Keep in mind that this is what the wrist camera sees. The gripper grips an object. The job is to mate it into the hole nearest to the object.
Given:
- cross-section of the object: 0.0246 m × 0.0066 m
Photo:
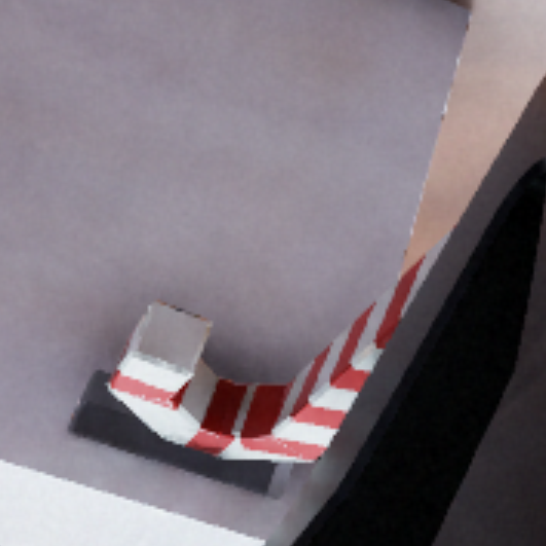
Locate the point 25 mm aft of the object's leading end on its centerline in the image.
(273, 347)

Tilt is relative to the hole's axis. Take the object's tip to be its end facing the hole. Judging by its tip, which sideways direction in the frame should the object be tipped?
Right

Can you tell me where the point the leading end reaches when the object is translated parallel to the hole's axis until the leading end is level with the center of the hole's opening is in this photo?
(199, 425)

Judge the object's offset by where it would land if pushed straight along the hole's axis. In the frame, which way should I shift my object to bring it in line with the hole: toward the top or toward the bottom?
bottom

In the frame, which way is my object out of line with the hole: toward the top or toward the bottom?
top

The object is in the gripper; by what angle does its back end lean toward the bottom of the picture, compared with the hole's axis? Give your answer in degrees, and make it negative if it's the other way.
1

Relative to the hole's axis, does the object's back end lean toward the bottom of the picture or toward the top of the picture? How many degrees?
1° down

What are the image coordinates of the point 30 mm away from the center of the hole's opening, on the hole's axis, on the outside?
(260, 336)

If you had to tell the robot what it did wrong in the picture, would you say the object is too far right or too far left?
I'd say it's too far right.

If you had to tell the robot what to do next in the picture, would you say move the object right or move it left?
I'd say move it left.

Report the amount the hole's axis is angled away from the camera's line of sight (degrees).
21

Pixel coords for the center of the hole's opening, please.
(188, 435)

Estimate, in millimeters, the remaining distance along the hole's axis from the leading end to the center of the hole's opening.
1.0 mm

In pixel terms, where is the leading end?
(201, 422)

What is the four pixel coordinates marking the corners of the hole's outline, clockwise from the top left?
(95, 368), (301, 438), (281, 501), (64, 431)
